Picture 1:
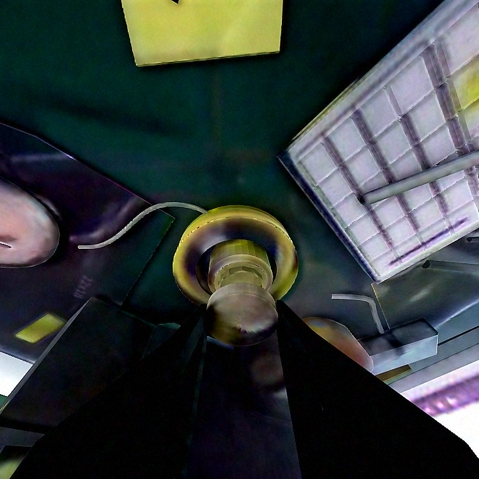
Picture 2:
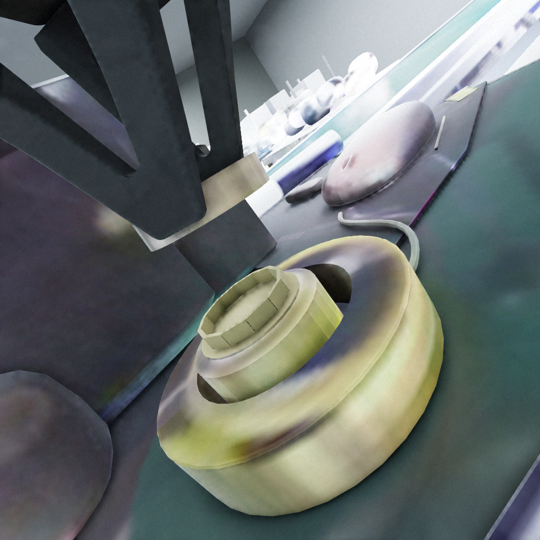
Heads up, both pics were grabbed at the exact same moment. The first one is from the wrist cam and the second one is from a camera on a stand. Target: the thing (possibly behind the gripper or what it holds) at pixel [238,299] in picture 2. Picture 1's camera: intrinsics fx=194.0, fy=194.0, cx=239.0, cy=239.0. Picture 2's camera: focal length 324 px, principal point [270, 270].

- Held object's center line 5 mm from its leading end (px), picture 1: [241, 317]
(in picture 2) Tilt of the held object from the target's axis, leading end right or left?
Left
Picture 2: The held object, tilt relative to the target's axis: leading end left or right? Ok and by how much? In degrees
Left, 6 degrees
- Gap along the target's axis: 28 mm
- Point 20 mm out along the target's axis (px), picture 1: [243, 311]
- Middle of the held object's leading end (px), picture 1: [241, 310]
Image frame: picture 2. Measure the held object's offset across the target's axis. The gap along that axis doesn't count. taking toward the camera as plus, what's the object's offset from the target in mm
+4 mm
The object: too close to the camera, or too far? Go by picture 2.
Too close
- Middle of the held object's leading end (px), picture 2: [210, 213]
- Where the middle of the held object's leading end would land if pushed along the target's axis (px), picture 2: [265, 283]
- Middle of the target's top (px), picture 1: [241, 288]
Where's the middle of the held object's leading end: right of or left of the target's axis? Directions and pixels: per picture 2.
Right
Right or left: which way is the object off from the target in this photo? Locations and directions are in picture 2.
It's off to the right.
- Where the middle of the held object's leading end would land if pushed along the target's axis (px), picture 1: [238, 277]
